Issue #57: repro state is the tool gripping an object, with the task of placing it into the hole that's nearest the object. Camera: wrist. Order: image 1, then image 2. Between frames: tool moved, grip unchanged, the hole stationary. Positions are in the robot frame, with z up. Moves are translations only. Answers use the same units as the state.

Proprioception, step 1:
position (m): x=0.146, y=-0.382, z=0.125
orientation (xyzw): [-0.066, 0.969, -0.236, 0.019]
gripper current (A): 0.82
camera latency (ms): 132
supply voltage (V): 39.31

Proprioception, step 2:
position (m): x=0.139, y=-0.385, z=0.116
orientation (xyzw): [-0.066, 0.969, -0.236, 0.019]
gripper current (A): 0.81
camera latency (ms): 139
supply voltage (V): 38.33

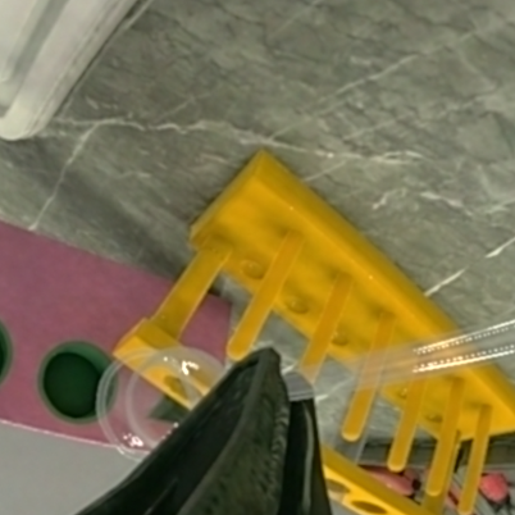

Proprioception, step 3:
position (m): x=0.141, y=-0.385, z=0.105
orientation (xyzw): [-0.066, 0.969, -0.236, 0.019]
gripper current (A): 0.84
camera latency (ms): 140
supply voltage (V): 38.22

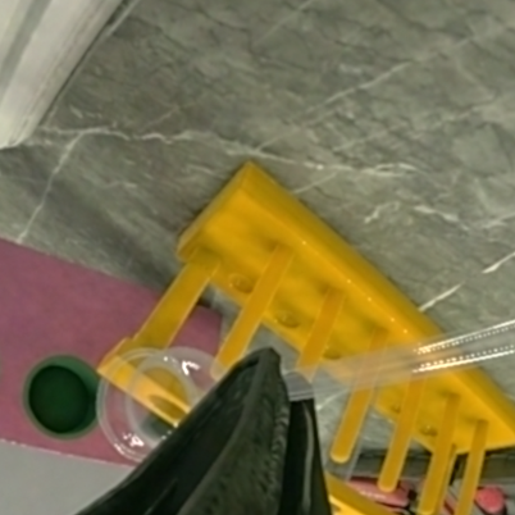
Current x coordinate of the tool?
0.141 m
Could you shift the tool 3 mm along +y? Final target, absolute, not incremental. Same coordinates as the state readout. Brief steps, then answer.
Now at x=0.141, y=-0.385, z=0.105
Move by x=0.000, y=0.003, z=0.000
x: 0.141 + 0.000 = 0.141
y: -0.385 + 0.003 = -0.382
z: 0.105 + 0.000 = 0.105
=> x=0.141, y=-0.382, z=0.105
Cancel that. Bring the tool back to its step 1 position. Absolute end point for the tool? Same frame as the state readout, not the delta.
x=0.146, y=-0.382, z=0.125
